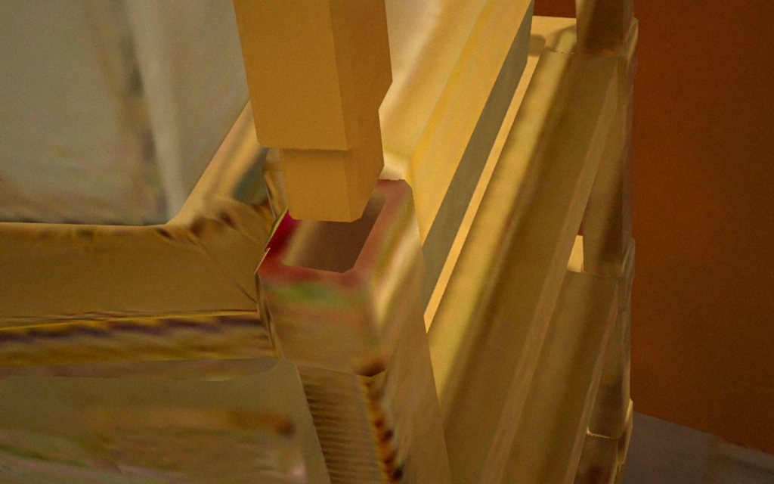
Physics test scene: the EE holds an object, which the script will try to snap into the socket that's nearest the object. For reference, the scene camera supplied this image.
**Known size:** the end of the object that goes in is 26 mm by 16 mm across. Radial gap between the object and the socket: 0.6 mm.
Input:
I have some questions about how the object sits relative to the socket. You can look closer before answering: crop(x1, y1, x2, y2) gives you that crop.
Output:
crop(140, 10, 510, 380)
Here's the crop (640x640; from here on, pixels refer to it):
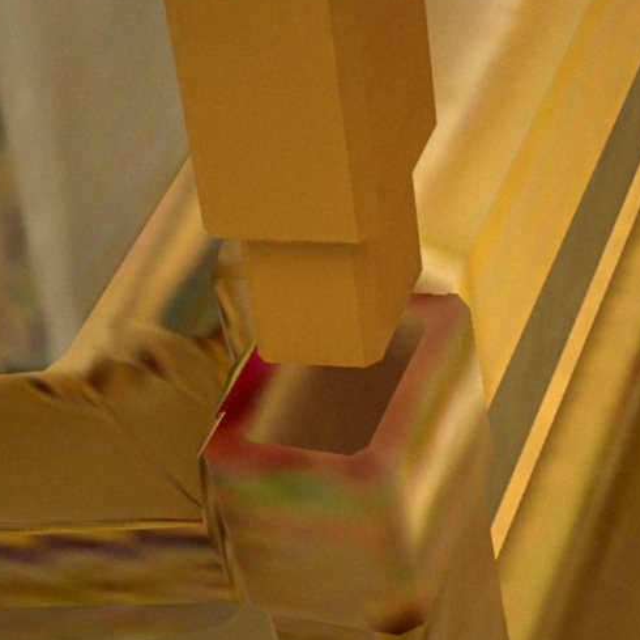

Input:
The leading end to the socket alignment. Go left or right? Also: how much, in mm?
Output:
left, 2.5 mm

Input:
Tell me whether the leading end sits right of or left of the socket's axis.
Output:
right

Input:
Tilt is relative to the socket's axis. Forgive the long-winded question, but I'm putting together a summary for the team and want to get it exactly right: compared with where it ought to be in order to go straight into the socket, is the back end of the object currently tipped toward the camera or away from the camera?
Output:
Away

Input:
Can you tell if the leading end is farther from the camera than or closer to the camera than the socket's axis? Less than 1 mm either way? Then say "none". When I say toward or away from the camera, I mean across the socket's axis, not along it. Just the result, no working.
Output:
farther

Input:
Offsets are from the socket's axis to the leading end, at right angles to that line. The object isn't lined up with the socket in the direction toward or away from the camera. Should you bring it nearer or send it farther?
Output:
Nearer

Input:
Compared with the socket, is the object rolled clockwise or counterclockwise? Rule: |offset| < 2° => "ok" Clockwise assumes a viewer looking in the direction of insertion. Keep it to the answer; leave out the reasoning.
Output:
counterclockwise

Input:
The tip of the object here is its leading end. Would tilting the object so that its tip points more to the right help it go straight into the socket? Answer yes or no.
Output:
yes

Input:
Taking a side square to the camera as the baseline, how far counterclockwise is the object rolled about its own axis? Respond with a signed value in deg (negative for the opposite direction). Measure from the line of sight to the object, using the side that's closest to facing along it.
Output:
-19
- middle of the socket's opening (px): [337, 375]
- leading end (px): [342, 310]
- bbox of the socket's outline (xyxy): [235, 300, 434, 459]
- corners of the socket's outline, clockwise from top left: [314, 300], [434, 314], [363, 459], [235, 440]
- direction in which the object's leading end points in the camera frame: [0.09, 0.83, 0.55]
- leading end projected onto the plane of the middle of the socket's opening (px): [349, 339]
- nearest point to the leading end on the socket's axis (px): [330, 346]
